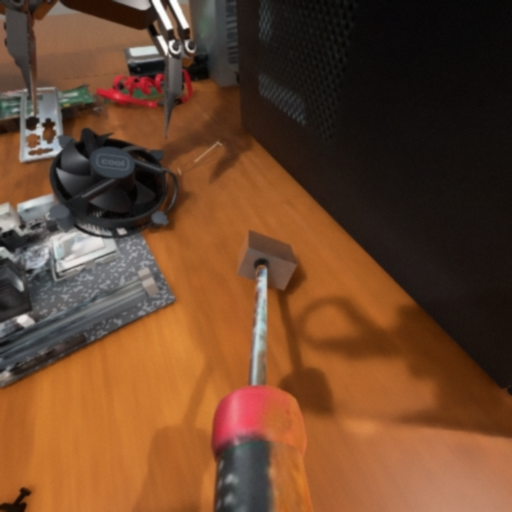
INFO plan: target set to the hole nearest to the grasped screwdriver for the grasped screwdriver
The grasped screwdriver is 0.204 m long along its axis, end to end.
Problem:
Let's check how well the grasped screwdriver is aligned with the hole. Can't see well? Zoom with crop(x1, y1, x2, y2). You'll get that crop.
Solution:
crop(220, 240, 320, 340)
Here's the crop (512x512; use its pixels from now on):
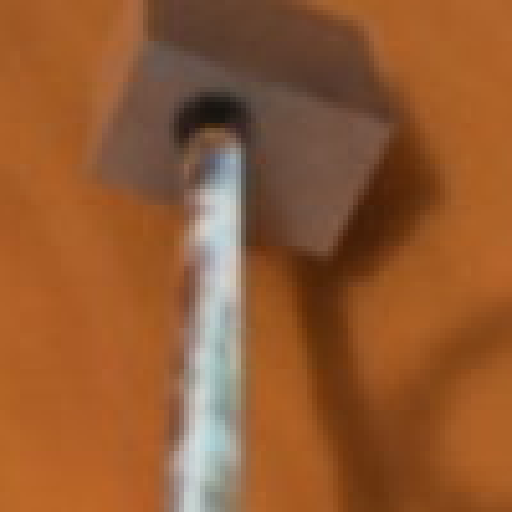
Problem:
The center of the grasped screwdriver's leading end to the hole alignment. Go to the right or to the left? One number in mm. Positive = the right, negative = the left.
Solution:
0.2
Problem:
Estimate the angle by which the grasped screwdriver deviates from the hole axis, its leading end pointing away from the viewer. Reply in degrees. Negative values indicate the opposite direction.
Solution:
-5
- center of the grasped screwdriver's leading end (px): [213, 143]
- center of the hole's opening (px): [213, 128]
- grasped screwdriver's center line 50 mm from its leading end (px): [228, 419]
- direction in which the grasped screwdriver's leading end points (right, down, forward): [-0.01, -0.49, 0.87]
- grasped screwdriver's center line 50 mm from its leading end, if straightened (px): [234, 384]
